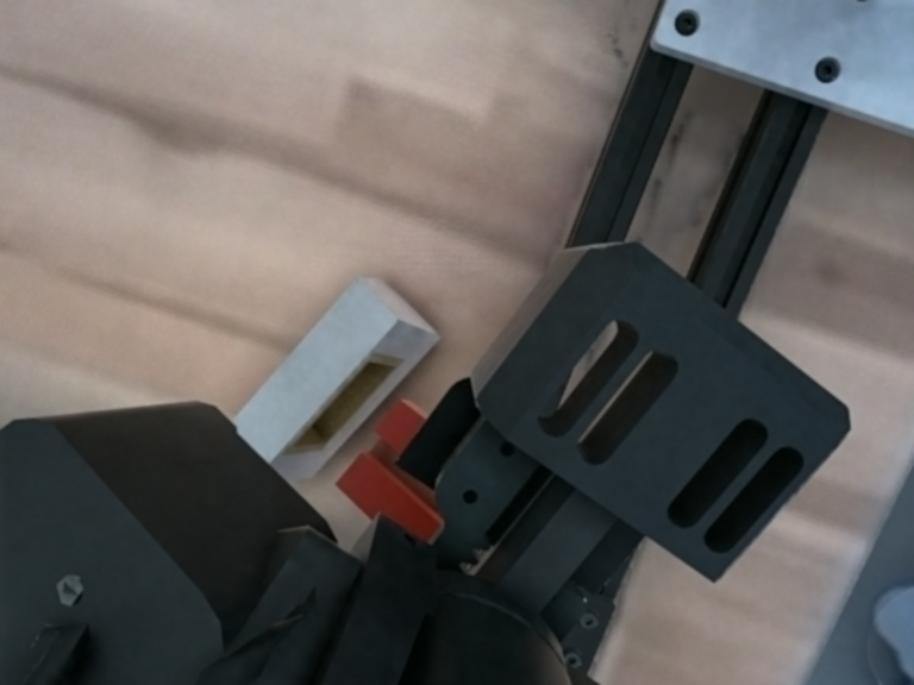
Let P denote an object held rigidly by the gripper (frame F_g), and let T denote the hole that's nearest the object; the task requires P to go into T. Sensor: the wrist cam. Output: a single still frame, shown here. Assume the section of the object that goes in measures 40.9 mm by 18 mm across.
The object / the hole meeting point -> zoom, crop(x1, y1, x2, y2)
crop(210, 310, 450, 550)
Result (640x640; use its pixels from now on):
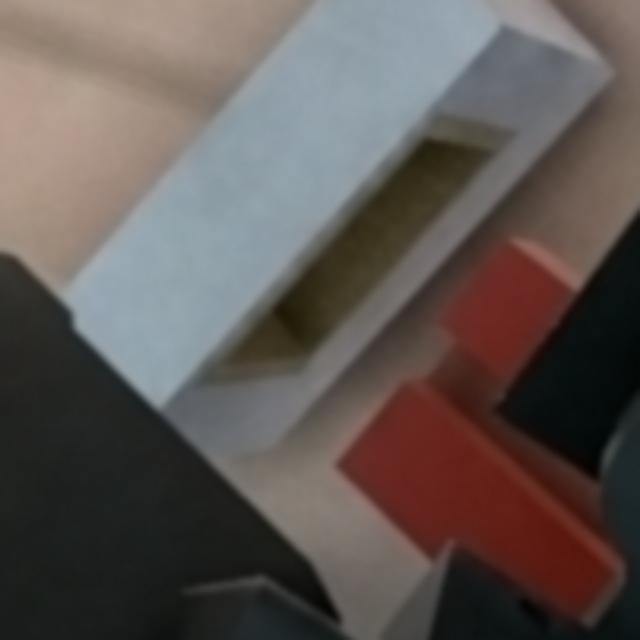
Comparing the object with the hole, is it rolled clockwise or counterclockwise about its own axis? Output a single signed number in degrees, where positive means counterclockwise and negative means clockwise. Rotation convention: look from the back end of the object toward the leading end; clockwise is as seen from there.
-7.5
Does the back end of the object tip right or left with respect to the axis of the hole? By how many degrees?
right, 8.4 deg
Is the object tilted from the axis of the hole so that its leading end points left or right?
left
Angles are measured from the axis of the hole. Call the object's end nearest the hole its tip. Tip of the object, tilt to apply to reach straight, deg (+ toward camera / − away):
-3.0°
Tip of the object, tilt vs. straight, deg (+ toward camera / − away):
3.0°
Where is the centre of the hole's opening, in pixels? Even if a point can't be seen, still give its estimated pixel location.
[363, 254]
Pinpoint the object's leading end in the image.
[437, 345]
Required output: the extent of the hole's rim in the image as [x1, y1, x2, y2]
[219, 136, 495, 366]
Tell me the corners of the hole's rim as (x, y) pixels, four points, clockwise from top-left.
[425, 136], [495, 150], [308, 356], [219, 366]
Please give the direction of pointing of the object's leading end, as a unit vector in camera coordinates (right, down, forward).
[-0.77, -0.60, 0.23]
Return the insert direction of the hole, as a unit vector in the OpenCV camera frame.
[-0.67, -0.67, 0.32]
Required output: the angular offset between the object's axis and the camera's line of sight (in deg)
76.4 deg
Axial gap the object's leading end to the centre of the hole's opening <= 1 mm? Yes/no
no
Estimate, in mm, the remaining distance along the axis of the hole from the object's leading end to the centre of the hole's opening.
18 mm
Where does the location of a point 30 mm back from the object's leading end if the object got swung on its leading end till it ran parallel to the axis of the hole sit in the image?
[568, 504]
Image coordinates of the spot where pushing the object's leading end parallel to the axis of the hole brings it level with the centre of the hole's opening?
[362, 255]
